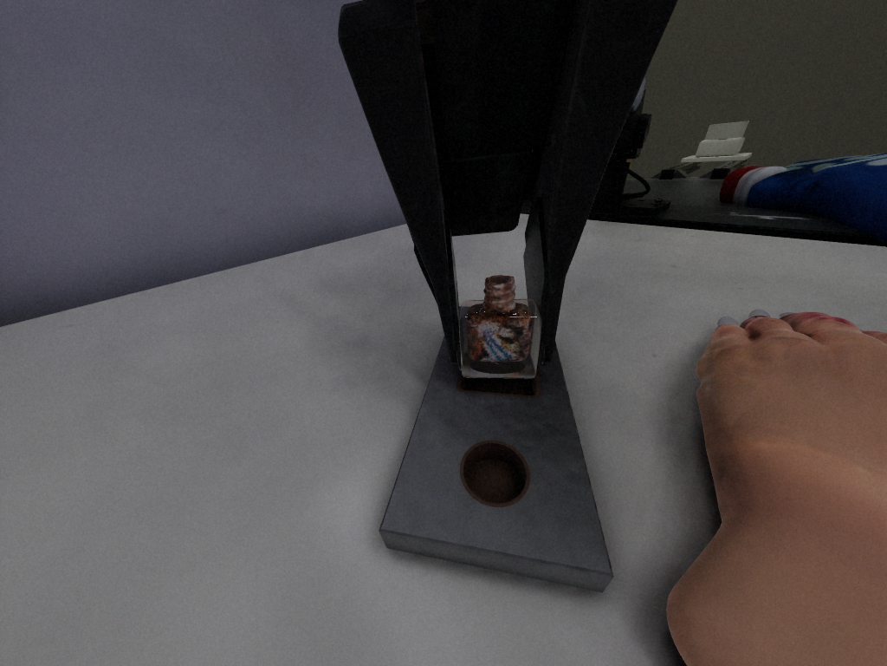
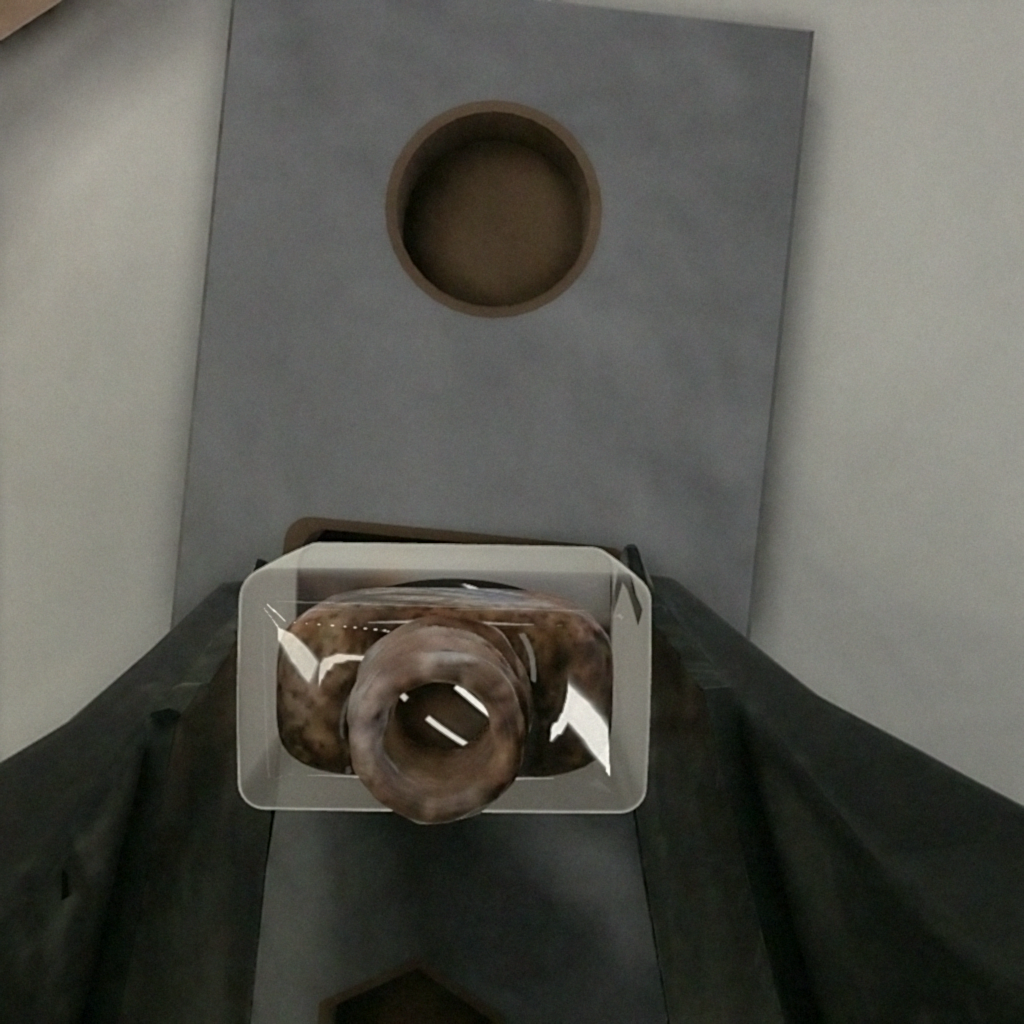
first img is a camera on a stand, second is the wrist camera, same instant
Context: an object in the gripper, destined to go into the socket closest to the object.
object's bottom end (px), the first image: [497, 366]
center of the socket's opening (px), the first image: [498, 377]
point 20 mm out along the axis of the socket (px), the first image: [499, 345]
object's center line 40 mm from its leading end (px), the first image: [499, 291]
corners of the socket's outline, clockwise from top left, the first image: [465, 361], [533, 364], [537, 396], [459, 389]
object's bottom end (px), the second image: [454, 634]
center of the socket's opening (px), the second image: [450, 638]
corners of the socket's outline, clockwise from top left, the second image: [302, 526], [616, 558], [596, 749], [283, 719]
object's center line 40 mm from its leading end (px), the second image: [439, 720]
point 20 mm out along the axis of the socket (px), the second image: [444, 665]
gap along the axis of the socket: 8.3 mm
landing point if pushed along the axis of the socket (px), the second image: [456, 625]
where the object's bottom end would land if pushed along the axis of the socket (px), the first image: [496, 379]
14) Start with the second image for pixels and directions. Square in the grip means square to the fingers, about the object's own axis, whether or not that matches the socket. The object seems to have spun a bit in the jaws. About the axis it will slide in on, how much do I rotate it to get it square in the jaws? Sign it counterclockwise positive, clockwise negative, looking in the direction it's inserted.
2°
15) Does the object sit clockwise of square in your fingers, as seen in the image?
Yes
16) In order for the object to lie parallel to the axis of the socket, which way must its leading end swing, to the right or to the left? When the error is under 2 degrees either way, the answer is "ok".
ok
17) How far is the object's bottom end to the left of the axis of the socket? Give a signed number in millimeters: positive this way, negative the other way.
-0.8
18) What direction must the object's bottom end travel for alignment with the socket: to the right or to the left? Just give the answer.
left
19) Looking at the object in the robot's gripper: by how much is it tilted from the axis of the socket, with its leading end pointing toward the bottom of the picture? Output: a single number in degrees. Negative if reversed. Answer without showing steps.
-2
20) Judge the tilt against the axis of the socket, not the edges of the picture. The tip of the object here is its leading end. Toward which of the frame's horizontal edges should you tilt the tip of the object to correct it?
Toward the bottom edge
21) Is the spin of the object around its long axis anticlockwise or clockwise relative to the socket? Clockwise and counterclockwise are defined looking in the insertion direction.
anticlockwise
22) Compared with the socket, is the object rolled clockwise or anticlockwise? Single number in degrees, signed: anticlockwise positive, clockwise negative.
5
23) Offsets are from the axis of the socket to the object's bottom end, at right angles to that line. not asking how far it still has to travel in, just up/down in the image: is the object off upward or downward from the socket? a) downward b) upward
b
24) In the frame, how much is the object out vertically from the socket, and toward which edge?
1.6 mm, toward the top edge
